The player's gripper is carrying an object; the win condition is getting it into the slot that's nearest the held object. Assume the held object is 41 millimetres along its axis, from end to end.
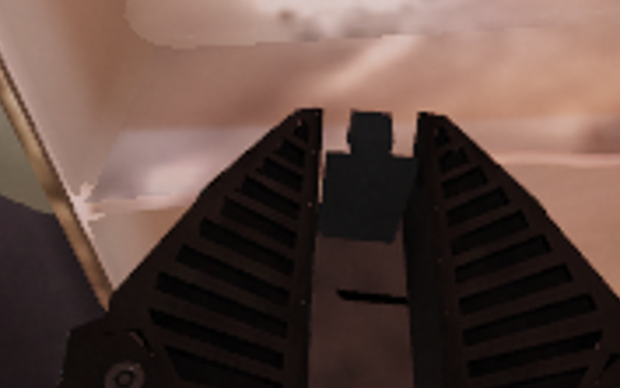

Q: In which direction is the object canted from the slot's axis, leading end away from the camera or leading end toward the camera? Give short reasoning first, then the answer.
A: Leading end at (355, 240)
30 mm back along its center line: (369, 158)
If it were straight, that would be at (369, 130)
The difference has a component of 25.3 px toward the camera
At about 4.77 px/mm, that's 25.3 / 4.77 = 5.3 mm
Its back end leans asin(5.3 / 30) = 10° that way, so its leading end points away from the camera
Answer: Away

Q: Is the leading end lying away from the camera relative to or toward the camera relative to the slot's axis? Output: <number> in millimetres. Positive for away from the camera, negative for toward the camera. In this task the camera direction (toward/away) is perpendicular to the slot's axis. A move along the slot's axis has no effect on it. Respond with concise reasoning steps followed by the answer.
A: Leading end at (355, 240), slot at (373, 298)
Gap along the axis ≈ 24.4 mm
Pushed straight in, it lands at (346, 311)
Its miss has a component of 17.6 px toward the camera
Scale that way ≈ 4.34 px/mm
Offset = 17.6 / 4.34 = 4.1 mm
Answer: -4.1

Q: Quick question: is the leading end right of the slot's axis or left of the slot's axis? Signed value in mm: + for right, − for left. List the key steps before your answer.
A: Leading end at (355, 240), slot at (373, 298)
Gap along the axis ≈ 24.4 mm
Pushed straight in, it lands at (346, 311)
Its miss has a component of 25.0 px left
Scale that way ≈ 4.96 px/mm
Offset = 25.0 / 4.96 = 5.0 mm
Answer: -5.0

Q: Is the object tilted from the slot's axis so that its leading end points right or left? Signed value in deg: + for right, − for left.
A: -1
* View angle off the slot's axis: 32°
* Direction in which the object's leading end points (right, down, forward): [-0.03, 0.59, 0.81]
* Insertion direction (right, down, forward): [-0.04, 0.72, 0.69]
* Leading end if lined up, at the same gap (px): (385, 227)
